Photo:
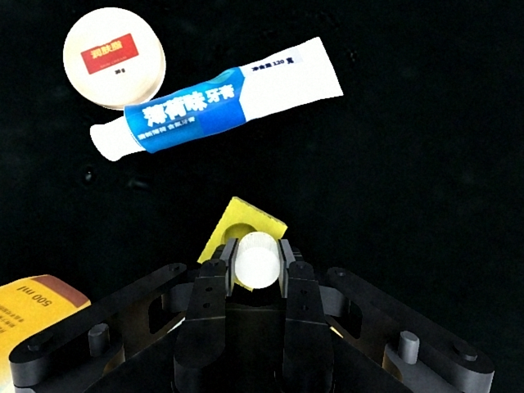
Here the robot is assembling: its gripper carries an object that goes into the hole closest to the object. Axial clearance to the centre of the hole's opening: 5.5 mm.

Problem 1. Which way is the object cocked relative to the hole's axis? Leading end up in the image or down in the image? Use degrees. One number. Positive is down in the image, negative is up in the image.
-12

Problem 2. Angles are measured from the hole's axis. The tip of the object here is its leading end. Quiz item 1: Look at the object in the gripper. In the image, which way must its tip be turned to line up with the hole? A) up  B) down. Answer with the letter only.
B

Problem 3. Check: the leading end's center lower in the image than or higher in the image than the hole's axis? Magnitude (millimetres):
3.7 mm lower

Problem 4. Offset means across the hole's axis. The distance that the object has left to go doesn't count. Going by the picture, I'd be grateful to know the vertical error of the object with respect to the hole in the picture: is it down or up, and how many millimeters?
Down, 3.7 mm
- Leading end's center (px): (258, 250)
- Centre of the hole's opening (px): (241, 243)
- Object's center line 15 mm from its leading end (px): (257, 260)
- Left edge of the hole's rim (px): (220, 243)
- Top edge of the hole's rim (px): (240, 222)
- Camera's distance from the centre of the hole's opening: 16.8 cm
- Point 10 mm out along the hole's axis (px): (239, 246)
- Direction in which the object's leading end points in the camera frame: [-0.01, -0.23, 0.97]
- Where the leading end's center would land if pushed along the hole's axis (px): (258, 248)
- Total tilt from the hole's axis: 12°
